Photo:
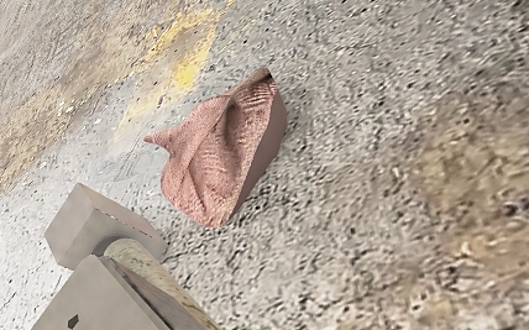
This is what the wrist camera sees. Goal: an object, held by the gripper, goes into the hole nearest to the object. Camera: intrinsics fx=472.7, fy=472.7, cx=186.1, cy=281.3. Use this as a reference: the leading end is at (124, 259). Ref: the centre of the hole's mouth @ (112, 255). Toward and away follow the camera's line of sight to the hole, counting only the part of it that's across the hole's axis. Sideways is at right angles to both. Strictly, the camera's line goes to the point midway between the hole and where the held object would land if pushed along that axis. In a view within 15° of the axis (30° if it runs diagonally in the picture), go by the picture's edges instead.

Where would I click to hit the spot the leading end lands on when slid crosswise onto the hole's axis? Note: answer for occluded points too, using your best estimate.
(120, 268)
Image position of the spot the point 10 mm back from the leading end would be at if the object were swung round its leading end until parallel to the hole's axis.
(129, 266)
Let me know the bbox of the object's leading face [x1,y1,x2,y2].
[102, 238, 146, 280]
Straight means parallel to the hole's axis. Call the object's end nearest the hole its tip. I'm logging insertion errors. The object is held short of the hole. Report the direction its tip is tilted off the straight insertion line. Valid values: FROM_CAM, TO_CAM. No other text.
FROM_CAM
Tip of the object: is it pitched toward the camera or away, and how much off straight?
Away, 13°
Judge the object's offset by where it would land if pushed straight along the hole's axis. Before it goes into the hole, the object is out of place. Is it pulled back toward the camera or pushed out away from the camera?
Pulled back
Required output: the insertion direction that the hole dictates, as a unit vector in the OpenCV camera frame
[-0.43, -0.55, 0.72]
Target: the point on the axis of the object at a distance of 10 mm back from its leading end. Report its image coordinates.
(128, 264)
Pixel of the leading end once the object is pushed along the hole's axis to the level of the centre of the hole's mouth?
(116, 247)
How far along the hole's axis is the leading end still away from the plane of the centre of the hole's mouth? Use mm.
18.9 mm
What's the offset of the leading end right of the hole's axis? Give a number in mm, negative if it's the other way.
6.0
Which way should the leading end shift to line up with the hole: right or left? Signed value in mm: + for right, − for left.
-6.0
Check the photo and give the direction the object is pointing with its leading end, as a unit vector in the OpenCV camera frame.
[-0.37, -0.37, 0.85]
